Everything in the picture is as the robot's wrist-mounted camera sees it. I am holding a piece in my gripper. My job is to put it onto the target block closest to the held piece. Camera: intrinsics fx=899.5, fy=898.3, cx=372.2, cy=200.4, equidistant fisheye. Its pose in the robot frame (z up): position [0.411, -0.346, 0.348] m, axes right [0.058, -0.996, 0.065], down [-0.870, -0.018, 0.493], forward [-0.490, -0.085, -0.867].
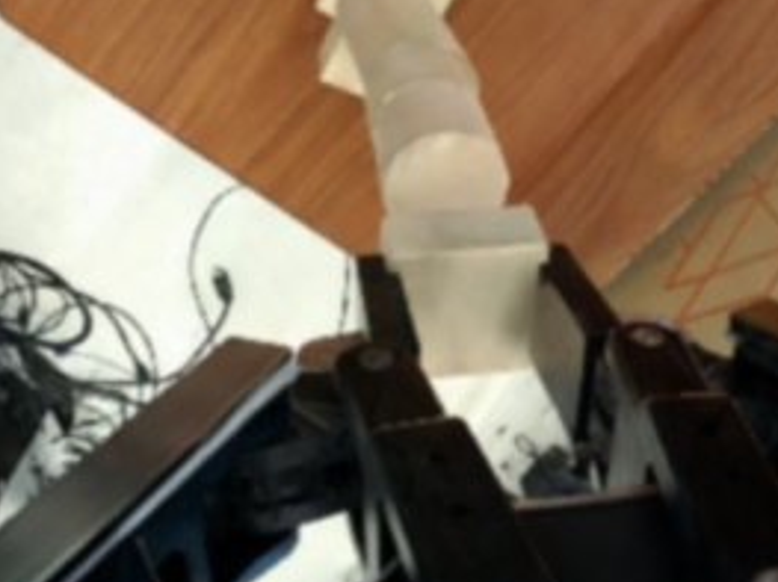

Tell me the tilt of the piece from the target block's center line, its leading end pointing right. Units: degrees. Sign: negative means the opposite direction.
-1
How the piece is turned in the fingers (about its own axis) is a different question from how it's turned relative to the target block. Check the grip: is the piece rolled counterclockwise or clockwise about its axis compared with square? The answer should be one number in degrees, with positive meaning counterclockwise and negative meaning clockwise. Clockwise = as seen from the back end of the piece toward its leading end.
1
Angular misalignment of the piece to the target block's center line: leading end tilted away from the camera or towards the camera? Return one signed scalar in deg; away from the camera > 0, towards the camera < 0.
-1
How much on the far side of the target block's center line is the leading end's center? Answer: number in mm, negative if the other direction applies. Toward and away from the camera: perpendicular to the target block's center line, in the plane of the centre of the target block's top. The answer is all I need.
2
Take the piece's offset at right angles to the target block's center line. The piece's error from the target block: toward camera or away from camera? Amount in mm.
Away from camera, 2 mm.
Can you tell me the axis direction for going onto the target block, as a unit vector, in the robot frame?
[0.00, 0.00, -1.00]
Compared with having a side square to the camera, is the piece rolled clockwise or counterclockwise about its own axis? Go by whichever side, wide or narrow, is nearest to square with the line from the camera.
clockwise
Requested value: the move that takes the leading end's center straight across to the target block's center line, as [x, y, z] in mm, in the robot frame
[3.1, -2.0, 0.0]
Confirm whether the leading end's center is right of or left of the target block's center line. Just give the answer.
left
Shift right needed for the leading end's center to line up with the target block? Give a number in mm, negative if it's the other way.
3
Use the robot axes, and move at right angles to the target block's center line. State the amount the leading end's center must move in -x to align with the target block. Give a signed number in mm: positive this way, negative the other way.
-3
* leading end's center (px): (453, 272)
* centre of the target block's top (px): (445, 189)
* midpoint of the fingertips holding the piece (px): (459, 295)
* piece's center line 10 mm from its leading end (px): (462, 302)
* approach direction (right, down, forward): [-0.07, -0.49, 0.87]
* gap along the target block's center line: 29 mm
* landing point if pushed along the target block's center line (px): (435, 200)
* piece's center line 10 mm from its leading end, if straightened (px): (461, 301)
